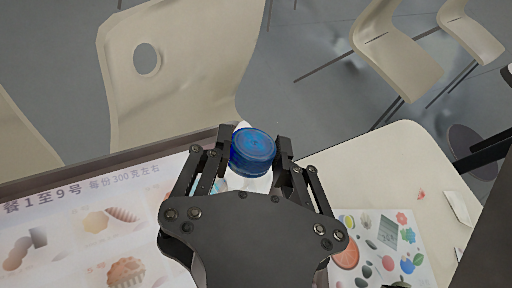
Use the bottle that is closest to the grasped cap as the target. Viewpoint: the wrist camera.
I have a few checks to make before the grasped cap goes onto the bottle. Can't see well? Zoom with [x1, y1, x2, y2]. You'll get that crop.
[190, 120, 290, 220]
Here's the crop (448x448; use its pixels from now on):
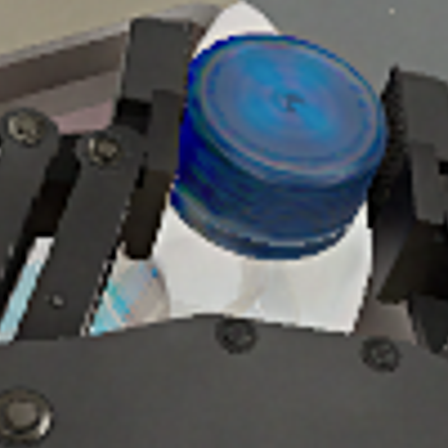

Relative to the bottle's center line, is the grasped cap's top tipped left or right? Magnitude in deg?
Left, 3.2°

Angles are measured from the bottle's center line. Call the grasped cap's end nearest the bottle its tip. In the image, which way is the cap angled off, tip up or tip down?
Tip down

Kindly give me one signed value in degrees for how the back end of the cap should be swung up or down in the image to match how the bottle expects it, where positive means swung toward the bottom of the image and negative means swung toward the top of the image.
+16.9°
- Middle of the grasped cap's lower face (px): (257, 180)
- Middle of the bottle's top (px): (203, 244)
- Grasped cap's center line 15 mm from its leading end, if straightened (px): (291, 137)
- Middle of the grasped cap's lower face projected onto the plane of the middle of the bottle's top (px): (206, 245)
